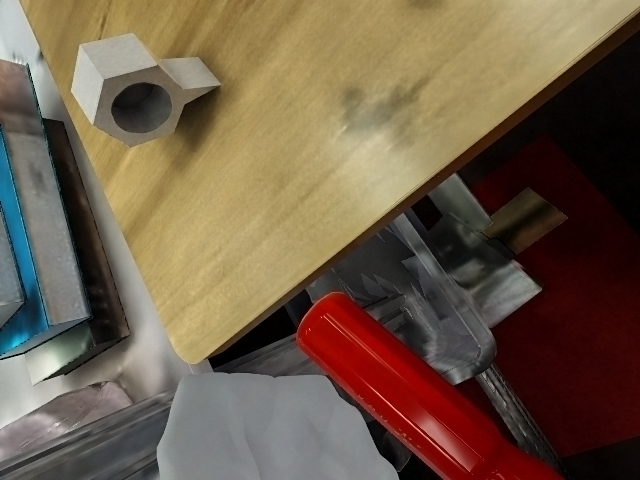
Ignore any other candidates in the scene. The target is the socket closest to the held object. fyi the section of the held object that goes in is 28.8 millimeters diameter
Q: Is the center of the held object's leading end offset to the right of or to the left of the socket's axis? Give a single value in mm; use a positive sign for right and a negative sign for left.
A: 8
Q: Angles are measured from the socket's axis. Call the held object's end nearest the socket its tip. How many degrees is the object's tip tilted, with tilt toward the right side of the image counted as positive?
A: -11.9°
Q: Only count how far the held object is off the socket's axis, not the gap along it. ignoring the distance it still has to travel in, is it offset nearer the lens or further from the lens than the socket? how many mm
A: further from the lens, 10 mm
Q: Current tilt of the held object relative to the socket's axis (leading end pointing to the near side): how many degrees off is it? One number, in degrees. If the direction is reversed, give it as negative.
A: 2.3
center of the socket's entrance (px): (143,109)
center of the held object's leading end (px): (310,310)
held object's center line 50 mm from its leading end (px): (407,395)
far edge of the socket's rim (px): (157,128)
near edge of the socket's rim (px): (126,87)
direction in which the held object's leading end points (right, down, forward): [-0.75, -0.61, 0.25]
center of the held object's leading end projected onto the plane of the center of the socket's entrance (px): (166,113)
